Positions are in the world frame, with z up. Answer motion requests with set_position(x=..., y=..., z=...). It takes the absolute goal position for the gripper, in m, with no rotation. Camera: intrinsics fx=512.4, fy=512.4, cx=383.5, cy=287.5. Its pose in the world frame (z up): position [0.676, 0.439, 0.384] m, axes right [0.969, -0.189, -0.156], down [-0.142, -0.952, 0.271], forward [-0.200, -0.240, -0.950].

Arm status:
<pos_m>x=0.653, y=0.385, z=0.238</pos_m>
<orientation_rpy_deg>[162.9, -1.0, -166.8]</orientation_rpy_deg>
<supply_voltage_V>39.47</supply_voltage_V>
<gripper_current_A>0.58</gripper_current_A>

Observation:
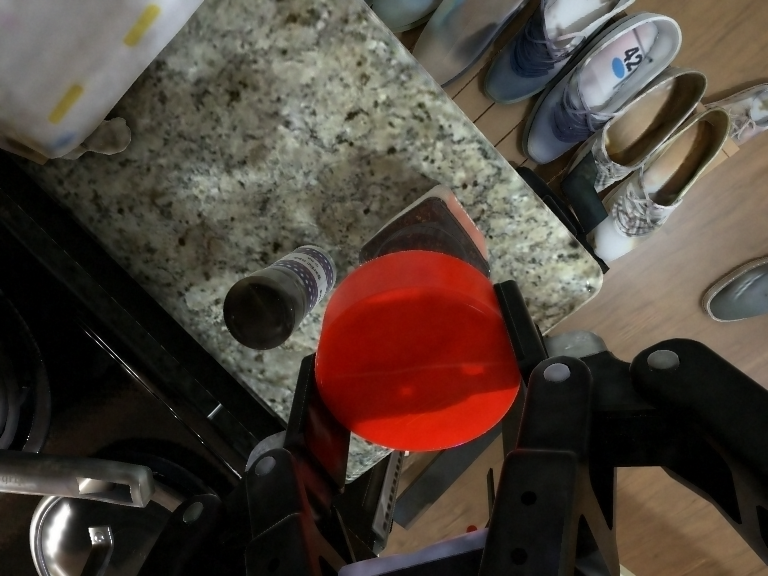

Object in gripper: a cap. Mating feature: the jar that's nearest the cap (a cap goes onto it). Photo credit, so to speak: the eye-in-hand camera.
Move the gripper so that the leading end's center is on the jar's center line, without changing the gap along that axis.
set_position(x=0.643, y=0.375, z=0.238)
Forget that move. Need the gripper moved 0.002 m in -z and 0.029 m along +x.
set_position(x=0.682, y=0.385, z=0.236)
